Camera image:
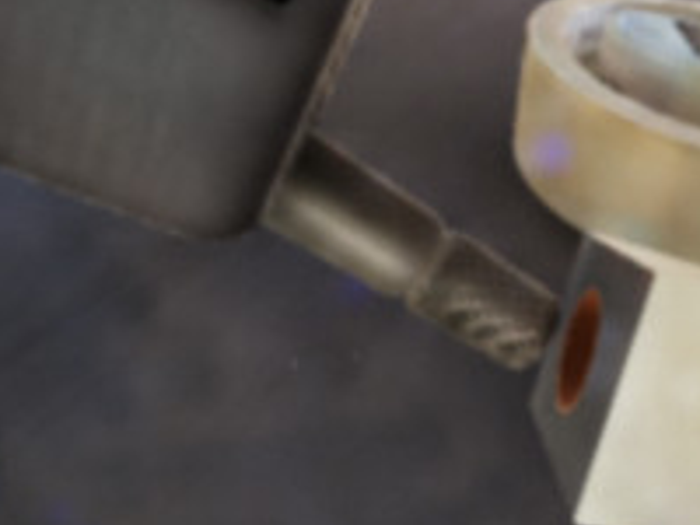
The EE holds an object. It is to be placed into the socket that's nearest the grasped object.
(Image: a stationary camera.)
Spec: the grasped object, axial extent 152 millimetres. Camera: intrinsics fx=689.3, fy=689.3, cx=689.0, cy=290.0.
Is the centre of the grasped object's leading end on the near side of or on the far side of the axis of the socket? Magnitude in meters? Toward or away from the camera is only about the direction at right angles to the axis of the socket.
0.000 m

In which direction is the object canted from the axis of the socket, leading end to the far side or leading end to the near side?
Far side

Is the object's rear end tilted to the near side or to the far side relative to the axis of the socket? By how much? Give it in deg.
Near side, 14°

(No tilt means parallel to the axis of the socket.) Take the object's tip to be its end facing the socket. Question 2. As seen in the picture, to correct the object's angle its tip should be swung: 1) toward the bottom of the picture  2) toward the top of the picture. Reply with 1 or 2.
2
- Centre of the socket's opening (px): (577, 349)
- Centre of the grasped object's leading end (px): (537, 335)
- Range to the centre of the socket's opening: 7.8 cm
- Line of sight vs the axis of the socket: 75°
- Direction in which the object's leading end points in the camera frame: [0.65, 0.53, 0.54]
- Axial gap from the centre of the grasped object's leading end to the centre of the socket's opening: 0.005 m
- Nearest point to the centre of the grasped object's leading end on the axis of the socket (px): (536, 339)
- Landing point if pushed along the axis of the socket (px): (578, 345)
